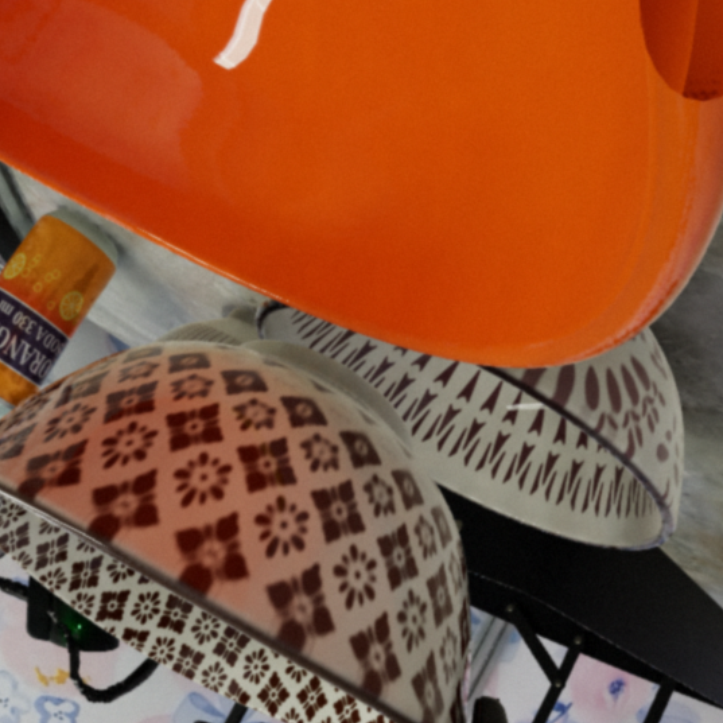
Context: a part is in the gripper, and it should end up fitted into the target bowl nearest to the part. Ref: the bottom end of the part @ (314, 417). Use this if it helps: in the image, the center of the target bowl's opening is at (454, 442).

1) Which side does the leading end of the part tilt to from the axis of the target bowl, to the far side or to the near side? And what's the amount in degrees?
19.1° to the far side

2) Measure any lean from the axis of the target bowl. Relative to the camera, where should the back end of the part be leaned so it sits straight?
Away from the camera

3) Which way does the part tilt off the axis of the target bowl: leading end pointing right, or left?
left

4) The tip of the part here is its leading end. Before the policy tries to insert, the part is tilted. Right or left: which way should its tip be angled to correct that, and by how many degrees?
Right, 1.9 degrees

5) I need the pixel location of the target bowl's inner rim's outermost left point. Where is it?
(264, 336)

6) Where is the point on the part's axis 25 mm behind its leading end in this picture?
(264, 503)

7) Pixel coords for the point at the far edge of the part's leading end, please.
(300, 463)

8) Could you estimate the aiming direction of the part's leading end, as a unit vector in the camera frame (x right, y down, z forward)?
[0.35, -0.78, 0.53]

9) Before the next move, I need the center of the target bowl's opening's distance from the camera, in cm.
15.8 cm

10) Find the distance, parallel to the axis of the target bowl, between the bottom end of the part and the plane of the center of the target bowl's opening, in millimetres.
13 mm

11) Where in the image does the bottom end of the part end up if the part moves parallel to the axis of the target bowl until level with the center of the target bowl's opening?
(340, 372)

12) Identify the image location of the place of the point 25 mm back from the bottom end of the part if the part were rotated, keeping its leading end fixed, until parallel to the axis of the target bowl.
(261, 509)
